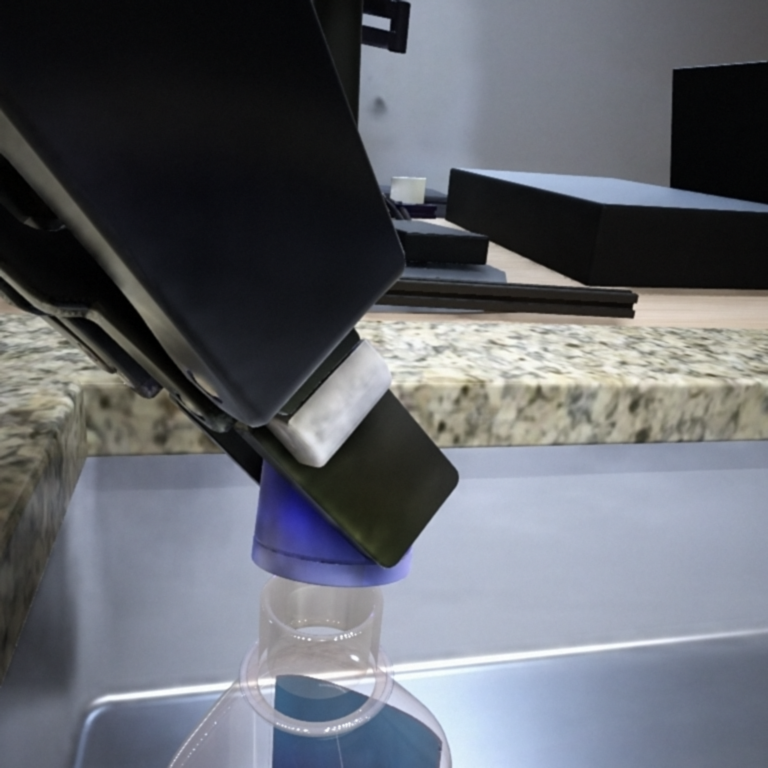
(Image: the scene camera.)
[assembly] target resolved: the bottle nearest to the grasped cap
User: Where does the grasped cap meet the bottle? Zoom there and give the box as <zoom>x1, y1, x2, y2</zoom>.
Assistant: <zoom>210, 468, 510, 768</zoom>
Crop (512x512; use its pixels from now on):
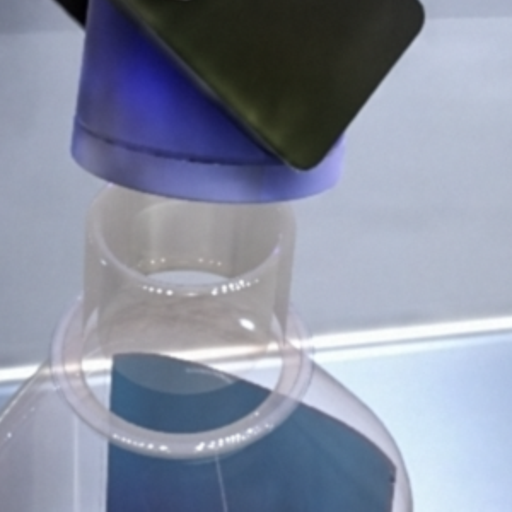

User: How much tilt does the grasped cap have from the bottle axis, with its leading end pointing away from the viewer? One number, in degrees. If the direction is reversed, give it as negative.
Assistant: -20

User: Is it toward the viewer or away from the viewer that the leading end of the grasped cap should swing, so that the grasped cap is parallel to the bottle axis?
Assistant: Away

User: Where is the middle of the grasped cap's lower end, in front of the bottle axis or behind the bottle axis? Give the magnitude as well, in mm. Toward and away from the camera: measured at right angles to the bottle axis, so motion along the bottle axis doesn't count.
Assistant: In front, 4 mm

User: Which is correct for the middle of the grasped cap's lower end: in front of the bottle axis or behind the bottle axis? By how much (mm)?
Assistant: In front, 4 mm

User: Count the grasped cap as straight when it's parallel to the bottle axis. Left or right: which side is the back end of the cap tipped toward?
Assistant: Right

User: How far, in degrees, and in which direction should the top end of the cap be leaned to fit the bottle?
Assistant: 2° to the left
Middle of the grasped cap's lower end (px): (206, 161)
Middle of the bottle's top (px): (191, 220)
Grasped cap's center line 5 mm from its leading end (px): (211, 117)
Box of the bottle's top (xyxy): [85, 157, 295, 295]
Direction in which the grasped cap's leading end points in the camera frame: [-0.11, 0.99, 0.01]
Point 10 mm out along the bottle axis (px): (196, 150)
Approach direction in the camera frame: [-0.09, 0.93, 0.36]
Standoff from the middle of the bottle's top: 12 mm
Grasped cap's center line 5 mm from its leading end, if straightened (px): (209, 123)
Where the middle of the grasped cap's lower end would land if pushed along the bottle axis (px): (201, 243)
